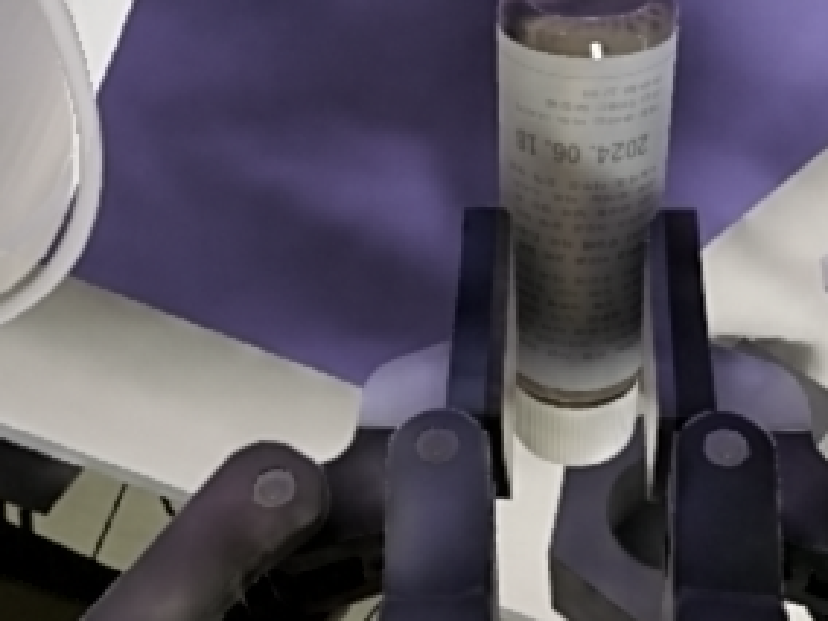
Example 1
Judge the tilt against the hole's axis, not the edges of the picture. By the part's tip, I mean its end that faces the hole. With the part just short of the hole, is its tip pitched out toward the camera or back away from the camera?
Out toward the camera

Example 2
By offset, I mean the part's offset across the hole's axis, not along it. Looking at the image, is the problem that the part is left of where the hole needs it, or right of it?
It's left of it.

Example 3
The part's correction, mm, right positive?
19 mm

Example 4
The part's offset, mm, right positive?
-19 mm

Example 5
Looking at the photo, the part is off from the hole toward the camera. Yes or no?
No

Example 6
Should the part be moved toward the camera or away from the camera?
toward the camera

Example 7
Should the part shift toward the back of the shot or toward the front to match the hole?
Toward the front
